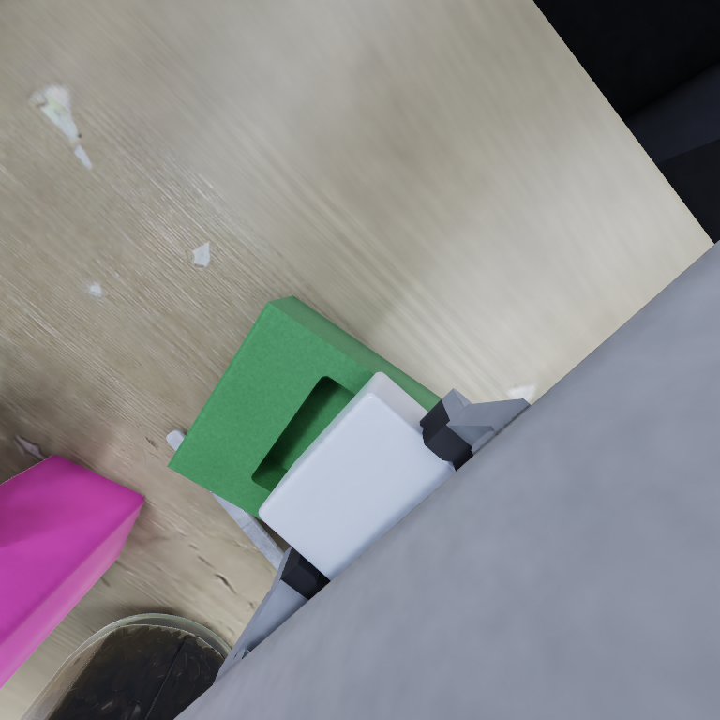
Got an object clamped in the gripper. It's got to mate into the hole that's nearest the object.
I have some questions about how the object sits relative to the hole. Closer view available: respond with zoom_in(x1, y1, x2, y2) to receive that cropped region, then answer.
zoom_in(140, 220, 570, 650)
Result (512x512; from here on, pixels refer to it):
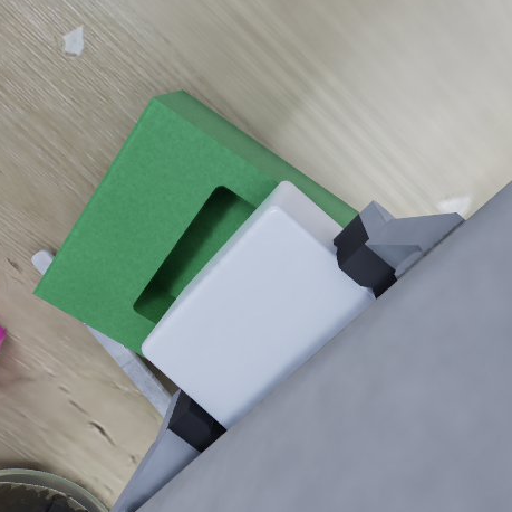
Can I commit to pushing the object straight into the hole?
No. Swing the object's back end 8° to the right and 5° away from the viewer, pivoting on its leading end. Roll it 5° anticlockwise, as seen from its back end. Shift the object 16.9 mm to the left and 3.6 mm away from the viewer. Then slide it straight in.
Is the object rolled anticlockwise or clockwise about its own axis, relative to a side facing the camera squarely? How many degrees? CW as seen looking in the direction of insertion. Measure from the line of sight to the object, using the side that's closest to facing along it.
Clockwise, 34°
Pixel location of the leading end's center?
[293, 295]
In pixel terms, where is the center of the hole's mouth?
[242, 292]
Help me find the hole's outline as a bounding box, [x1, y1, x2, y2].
[130, 182, 359, 386]
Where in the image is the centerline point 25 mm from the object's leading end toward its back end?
[285, 345]
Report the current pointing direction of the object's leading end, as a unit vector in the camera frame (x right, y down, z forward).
[0.16, -0.17, 0.97]
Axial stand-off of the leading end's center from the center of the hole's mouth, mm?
6.2 mm
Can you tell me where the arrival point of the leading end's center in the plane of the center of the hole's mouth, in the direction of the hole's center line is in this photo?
[292, 284]
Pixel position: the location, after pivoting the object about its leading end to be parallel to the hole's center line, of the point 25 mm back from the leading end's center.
[299, 353]
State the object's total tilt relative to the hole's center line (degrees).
9°
